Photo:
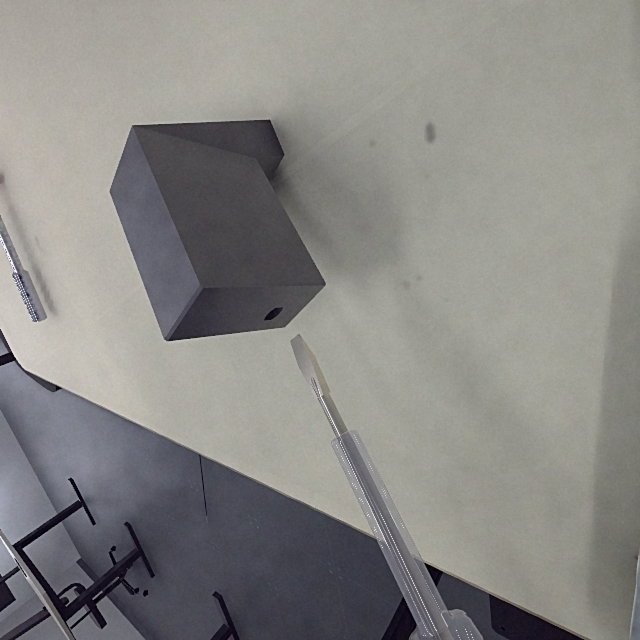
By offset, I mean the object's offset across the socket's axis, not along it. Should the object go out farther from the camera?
No
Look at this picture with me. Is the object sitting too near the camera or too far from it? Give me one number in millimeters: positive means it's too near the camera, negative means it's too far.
-1.7 mm
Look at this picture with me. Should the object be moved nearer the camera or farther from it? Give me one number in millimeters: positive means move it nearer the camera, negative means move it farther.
+1.7 mm
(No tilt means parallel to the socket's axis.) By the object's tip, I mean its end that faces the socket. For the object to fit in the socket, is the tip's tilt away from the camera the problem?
No
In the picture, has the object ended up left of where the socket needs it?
No
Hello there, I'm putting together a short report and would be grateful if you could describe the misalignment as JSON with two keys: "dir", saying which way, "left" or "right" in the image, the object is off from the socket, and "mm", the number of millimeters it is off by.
{"dir": "right", "mm": 1.9}
